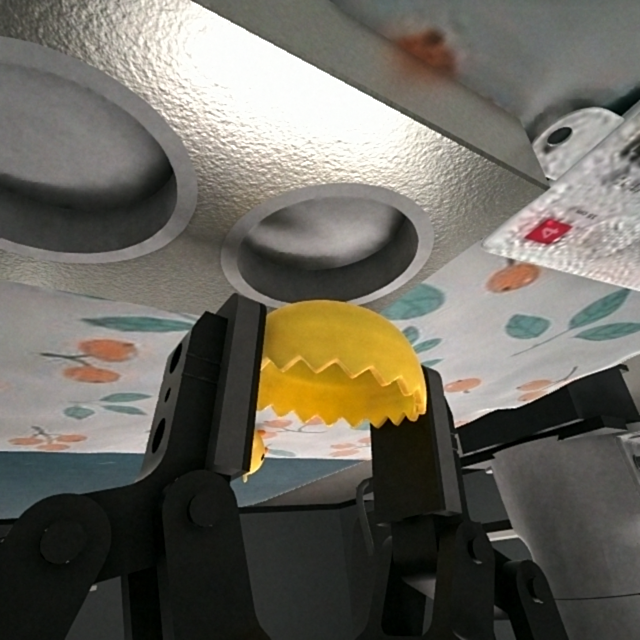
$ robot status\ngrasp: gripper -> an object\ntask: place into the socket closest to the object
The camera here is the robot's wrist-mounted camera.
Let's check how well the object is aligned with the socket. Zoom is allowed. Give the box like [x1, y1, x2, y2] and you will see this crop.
[190, 120, 510, 440]
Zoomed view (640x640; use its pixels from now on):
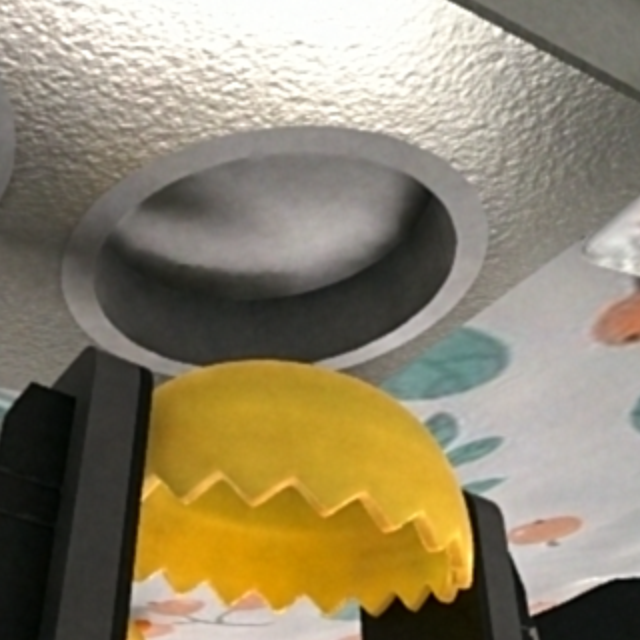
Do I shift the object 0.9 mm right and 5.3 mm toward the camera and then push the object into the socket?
No. Swing the object's back end 13° right, pivoting on its leading end. Then make that move, and guide it straight in.
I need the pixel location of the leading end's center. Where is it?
(286, 404)
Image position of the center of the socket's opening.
(276, 279)
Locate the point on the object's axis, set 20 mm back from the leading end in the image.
(268, 556)
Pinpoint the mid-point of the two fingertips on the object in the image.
(271, 492)
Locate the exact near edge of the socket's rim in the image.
(259, 154)
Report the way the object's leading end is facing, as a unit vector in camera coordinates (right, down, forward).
[0.12, -0.90, 0.43]
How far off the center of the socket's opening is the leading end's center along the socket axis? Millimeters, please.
15.6 mm
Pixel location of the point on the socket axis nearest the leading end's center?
(291, 383)
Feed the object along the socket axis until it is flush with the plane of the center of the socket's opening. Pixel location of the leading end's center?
(272, 302)
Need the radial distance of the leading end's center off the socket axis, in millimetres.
5.4 mm
